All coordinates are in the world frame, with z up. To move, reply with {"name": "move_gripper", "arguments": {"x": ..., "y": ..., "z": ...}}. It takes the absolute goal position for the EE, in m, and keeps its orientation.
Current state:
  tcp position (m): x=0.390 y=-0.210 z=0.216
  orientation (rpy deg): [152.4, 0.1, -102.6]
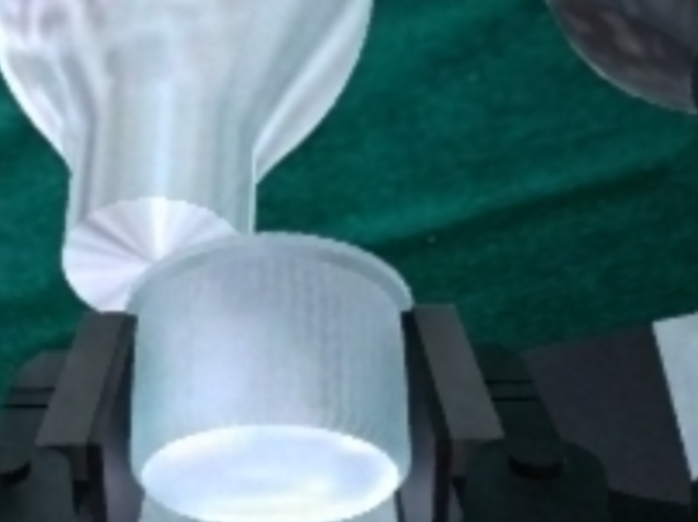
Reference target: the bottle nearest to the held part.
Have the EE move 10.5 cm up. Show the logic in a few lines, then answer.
Now at x=0.390 y=-0.210 z=0.216
Move by x=0.000 y=0.000 z=0.105
x: 0.390 + 0.000 = 0.390
y: -0.210 + 0.000 = -0.210
z: 0.216 + 0.105 = 0.321
Answer: {"name": "move_gripper", "arguments": {"x": 0.390, "y": -0.210, "z": 0.321}}

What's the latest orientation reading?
[152.4, 0.1, -102.6]

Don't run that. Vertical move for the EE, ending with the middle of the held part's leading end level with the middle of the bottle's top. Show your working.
Now at x=0.390 y=-0.210 z=0.216
Move by x=0.000 y=0.000 z=-0.018
x: 0.390 + 0.000 = 0.390
y: -0.210 + 0.000 = -0.210
z: 0.216 - 0.018 = 0.198
Answer: {"name": "move_gripper", "arguments": {"x": 0.390, "y": -0.210, "z": 0.198}}
